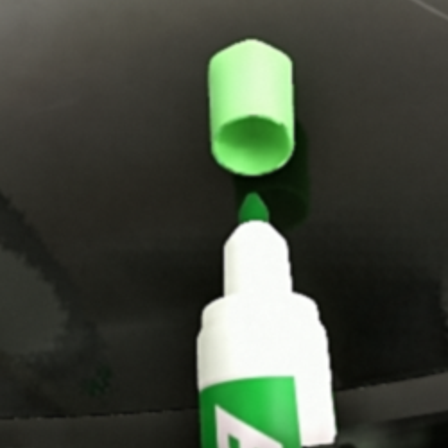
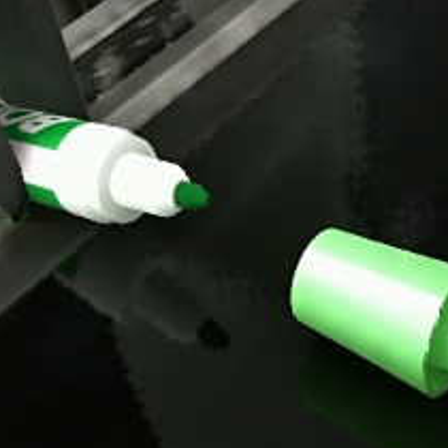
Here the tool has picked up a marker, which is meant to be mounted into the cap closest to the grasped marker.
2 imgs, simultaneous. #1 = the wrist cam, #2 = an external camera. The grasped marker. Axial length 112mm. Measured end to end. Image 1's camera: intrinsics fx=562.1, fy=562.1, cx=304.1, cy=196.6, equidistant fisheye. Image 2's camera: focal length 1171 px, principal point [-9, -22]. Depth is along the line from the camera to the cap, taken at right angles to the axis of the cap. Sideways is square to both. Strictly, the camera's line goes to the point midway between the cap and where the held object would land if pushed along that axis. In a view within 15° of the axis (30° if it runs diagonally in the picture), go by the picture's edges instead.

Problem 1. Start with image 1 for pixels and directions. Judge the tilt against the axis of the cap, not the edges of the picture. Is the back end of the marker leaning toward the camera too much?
No
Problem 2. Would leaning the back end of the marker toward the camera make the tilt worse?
No
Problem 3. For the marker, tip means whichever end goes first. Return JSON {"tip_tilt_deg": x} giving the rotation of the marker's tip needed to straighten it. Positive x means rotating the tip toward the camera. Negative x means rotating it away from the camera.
{"tip_tilt_deg": -11}
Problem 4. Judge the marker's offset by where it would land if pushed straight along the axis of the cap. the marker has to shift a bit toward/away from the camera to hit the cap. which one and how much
away, 8 mm
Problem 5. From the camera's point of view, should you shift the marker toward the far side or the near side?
The far side
